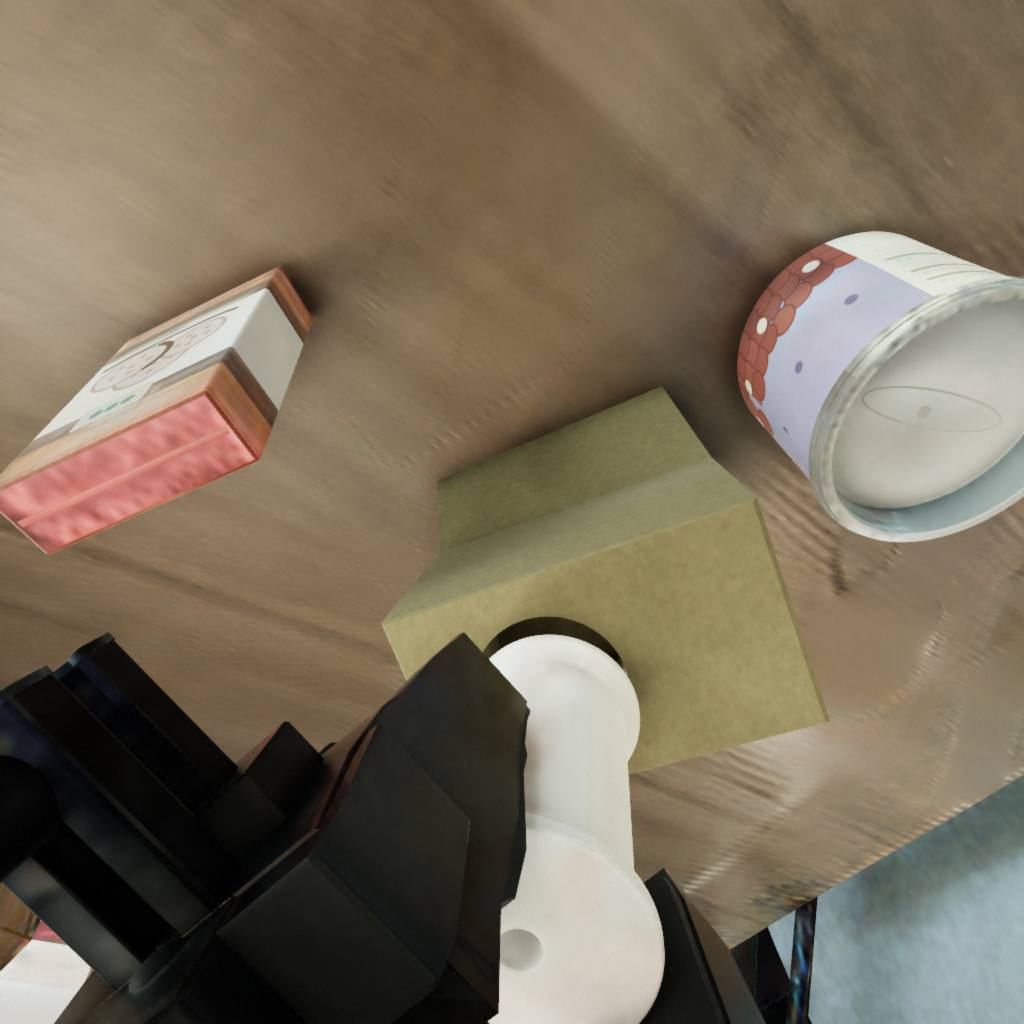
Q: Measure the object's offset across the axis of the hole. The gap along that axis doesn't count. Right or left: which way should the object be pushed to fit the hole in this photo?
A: It should be pushed to the left.

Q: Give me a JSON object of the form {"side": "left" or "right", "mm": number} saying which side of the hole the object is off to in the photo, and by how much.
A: {"side": "right", "mm": 1}

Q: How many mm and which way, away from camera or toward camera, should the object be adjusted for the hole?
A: 3 mm away from the camera.

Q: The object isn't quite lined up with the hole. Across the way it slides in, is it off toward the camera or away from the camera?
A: toward

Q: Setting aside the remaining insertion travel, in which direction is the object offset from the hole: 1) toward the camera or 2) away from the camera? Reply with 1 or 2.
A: 1
